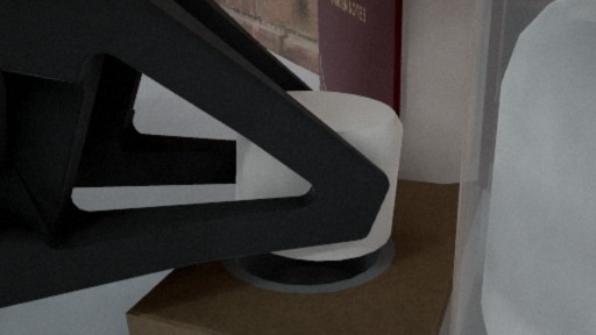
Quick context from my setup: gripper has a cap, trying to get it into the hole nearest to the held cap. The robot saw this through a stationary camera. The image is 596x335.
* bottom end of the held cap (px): [312, 222]
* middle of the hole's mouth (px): [306, 245]
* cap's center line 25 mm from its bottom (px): [317, 125]
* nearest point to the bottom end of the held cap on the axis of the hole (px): [304, 212]
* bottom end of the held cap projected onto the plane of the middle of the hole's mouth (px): [314, 256]
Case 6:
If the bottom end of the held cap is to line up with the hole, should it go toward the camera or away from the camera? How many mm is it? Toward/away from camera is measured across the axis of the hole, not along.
away, 5.5 mm
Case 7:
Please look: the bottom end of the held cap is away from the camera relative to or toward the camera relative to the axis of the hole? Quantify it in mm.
toward, 5.5 mm
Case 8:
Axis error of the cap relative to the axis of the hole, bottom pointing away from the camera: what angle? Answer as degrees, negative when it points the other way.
-1
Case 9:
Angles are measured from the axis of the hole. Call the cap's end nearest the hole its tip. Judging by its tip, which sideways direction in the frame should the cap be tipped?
Right
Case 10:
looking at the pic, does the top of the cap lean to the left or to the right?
right
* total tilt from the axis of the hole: 4 degrees
